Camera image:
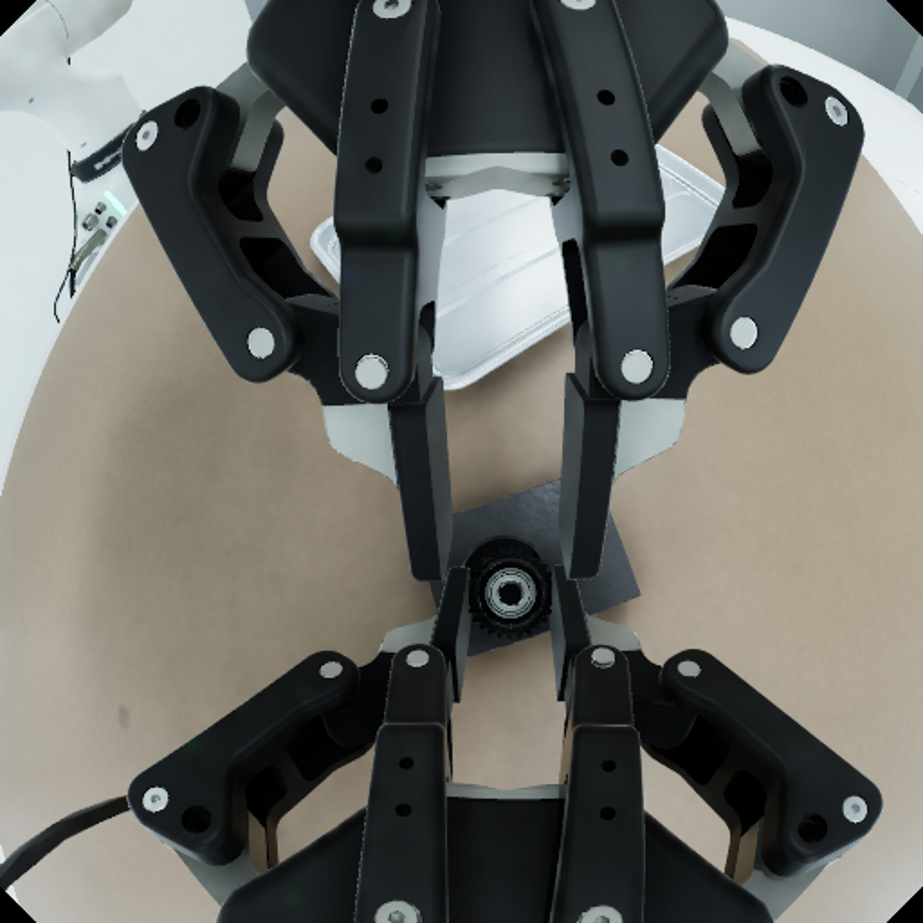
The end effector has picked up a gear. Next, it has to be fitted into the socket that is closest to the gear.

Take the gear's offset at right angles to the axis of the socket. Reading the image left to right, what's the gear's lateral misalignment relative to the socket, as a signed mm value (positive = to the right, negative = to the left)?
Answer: +2 mm
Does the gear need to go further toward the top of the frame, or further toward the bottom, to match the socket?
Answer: Further toward the top
